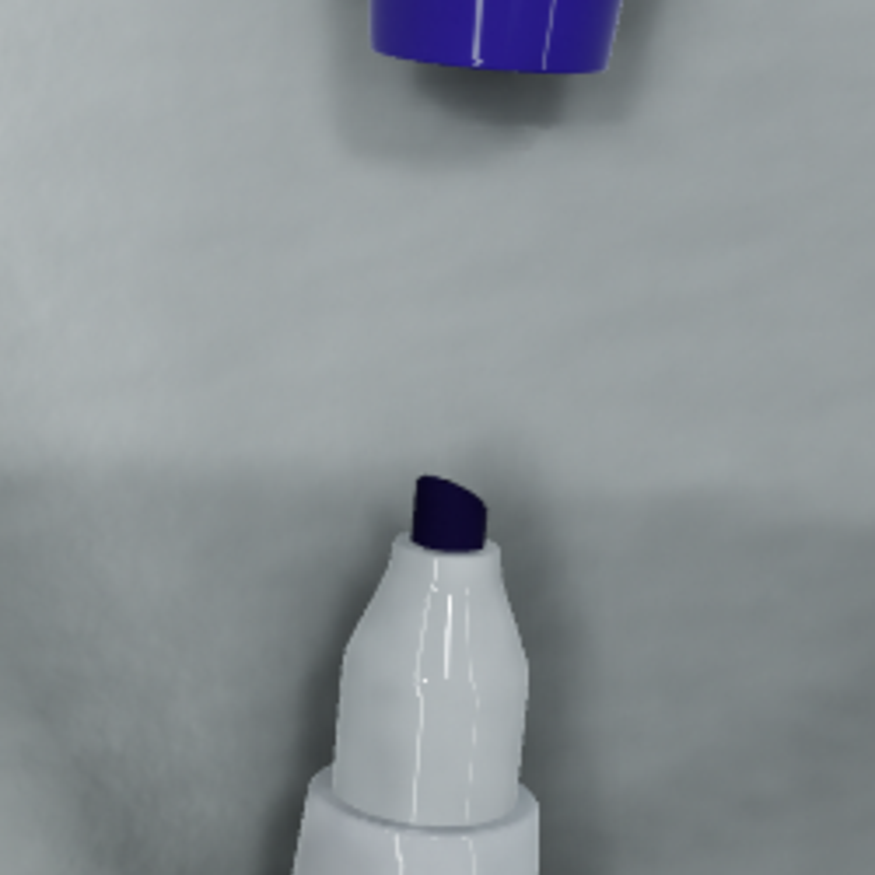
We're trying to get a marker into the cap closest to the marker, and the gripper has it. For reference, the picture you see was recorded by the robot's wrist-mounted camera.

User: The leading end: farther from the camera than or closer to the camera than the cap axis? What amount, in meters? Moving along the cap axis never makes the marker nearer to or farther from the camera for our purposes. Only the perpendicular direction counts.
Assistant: Can't tell exactly from this view: somewhere between 0.0110 m closer and 0.0000 m. A closer look or another angle would help.

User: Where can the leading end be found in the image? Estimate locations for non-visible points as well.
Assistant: (445, 473)

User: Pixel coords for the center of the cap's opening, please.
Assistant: (488, 59)

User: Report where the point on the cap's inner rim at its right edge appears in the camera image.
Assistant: (591, 68)

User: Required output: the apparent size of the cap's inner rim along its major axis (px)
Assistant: 205 px

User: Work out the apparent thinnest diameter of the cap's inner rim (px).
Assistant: 18 px

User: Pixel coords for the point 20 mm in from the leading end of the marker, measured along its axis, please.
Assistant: (417, 771)

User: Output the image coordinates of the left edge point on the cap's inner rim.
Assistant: (385, 50)

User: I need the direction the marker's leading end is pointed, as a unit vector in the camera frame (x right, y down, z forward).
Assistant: [0.07, -0.96, -0.27]

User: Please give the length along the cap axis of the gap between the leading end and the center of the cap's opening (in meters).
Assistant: 0.0256 m

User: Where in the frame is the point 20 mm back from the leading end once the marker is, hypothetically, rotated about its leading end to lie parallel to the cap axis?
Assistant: (415, 769)

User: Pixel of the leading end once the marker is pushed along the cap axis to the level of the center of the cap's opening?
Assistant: (486, 62)
